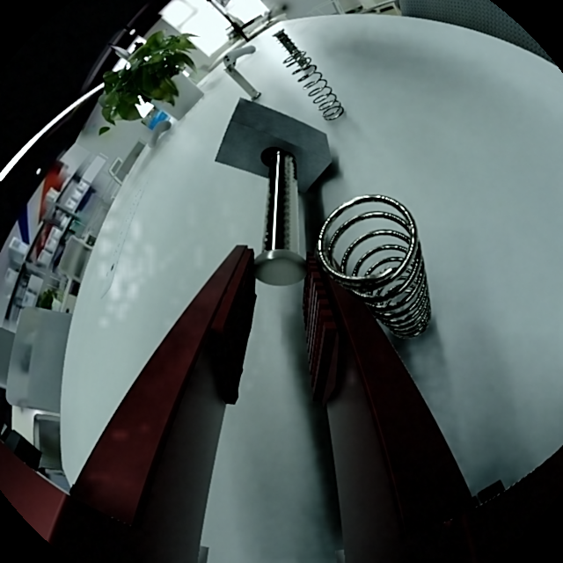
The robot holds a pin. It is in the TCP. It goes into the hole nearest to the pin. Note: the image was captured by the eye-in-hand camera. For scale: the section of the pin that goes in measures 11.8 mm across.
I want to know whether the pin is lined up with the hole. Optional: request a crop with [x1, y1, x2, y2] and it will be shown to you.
[220, 130, 360, 270]
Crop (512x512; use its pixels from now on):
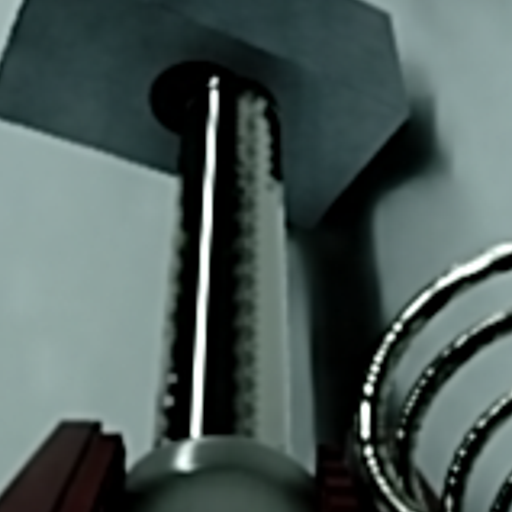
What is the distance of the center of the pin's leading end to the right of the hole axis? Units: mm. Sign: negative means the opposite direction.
4.2
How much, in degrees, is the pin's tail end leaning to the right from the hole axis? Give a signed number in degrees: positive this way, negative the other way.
0
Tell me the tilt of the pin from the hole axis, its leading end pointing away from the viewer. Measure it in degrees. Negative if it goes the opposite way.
5
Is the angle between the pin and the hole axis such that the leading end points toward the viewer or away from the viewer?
away
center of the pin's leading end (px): (231, 113)
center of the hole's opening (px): (198, 100)
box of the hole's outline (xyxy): [149, 61, 247, 137]
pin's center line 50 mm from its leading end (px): (221, 432)
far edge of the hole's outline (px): (196, 137)
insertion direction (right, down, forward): [0.03, -0.91, 0.41]
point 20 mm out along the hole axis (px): (188, 205)
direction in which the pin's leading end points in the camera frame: [0.02, -0.88, 0.48]
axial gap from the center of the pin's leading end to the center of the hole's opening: 2.5 mm
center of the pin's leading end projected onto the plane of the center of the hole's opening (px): (231, 102)
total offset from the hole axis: 4.2 mm
